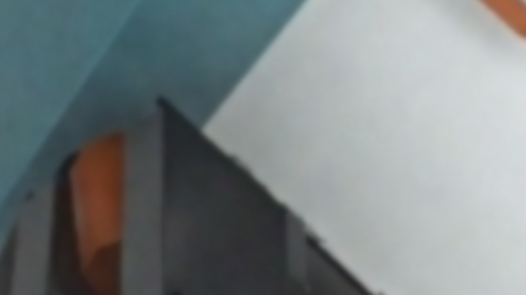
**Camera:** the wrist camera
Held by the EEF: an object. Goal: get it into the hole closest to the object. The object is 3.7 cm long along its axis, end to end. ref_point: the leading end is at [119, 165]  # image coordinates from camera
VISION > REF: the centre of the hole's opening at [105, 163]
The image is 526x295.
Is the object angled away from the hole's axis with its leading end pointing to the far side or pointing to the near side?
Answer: far side
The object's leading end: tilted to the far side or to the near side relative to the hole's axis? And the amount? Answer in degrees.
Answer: 19.1° to the far side
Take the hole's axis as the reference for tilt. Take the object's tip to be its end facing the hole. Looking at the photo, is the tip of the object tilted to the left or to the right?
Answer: To the right.
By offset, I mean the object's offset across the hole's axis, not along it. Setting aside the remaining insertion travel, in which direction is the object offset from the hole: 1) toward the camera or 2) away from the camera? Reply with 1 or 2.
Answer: 1
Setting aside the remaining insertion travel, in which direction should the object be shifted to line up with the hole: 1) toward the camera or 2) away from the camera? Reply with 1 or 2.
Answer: 2
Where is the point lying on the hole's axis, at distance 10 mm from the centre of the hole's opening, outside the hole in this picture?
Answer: [129, 227]
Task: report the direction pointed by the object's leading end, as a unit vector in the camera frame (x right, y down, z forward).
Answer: [-0.14, -0.71, 0.69]
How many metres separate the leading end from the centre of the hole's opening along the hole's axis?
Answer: 0.0040 m
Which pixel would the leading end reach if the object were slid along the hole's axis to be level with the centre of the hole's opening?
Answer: [109, 139]
